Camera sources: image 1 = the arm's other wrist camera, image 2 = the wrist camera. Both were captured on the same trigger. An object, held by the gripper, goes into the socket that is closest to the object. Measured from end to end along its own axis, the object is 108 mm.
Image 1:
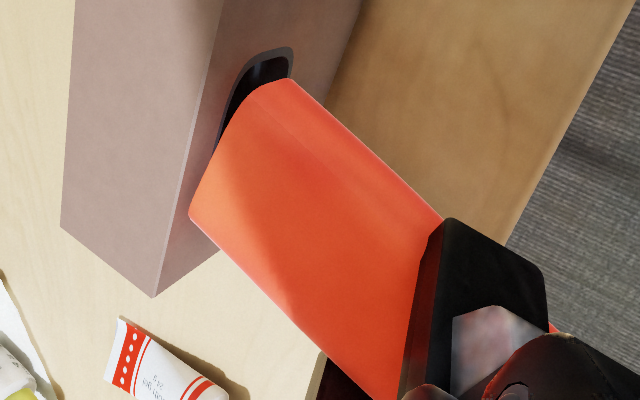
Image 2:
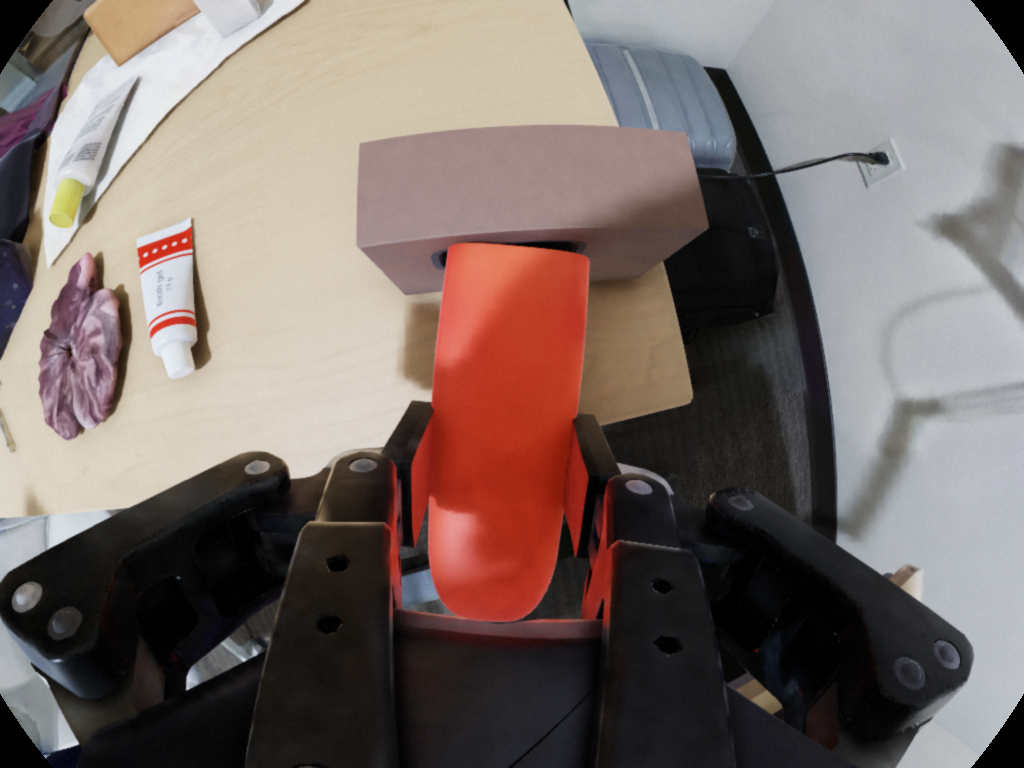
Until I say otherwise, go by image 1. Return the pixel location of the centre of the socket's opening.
[245, 139]
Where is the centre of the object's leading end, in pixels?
[237, 151]
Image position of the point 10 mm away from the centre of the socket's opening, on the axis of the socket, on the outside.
[278, 161]
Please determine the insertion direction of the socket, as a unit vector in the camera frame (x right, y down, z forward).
[-0.81, -0.53, 0.24]
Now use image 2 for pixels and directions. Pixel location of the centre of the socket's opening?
[508, 255]
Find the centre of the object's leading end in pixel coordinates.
[518, 257]
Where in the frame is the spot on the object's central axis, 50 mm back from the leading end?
[503, 430]
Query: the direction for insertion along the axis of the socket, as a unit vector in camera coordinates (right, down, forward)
[-0.09, -1.00, 0.00]
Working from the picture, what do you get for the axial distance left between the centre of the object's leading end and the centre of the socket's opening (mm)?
4 mm
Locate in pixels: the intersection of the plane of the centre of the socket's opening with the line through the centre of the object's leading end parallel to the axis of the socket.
[517, 246]
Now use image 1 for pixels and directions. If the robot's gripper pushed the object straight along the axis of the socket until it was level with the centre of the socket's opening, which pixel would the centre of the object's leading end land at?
[225, 143]
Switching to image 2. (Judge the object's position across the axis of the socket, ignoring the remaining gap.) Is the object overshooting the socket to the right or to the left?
right
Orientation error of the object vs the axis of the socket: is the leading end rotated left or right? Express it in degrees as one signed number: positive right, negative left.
10
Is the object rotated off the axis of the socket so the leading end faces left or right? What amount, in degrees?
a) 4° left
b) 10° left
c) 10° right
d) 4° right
c
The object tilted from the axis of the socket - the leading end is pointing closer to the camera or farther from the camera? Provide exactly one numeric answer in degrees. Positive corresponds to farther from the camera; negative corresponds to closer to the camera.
3
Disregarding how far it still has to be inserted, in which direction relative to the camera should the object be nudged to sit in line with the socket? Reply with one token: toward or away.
away
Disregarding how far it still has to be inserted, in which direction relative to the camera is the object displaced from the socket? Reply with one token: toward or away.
toward
